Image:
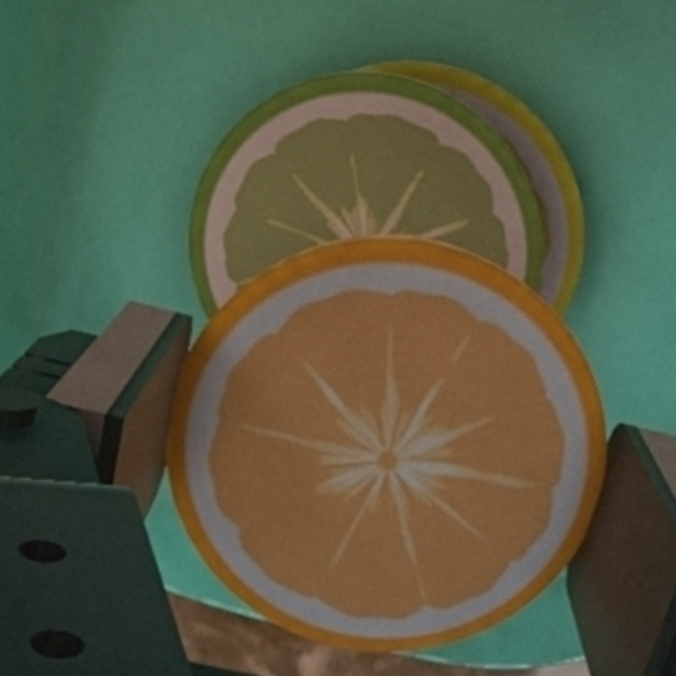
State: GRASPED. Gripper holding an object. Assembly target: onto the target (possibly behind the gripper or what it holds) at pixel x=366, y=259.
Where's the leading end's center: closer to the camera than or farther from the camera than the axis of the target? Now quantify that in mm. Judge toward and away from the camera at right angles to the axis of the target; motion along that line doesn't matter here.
farther, 10.6 mm
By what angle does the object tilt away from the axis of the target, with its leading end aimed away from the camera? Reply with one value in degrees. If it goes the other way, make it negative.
5.5
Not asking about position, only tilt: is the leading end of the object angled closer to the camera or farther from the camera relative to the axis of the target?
farther
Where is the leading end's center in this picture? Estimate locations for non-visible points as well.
(388, 436)
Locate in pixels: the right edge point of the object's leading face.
(587, 454)
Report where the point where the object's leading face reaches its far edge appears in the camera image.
(370, 615)
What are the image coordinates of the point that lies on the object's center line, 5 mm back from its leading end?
(388, 451)
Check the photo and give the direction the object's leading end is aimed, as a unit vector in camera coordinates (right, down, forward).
[-0.05, -0.38, 0.92]
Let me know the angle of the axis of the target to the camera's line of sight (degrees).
17.2°
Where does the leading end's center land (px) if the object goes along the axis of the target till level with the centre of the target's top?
(394, 332)
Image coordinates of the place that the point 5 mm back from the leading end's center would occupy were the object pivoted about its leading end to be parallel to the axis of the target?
(387, 455)
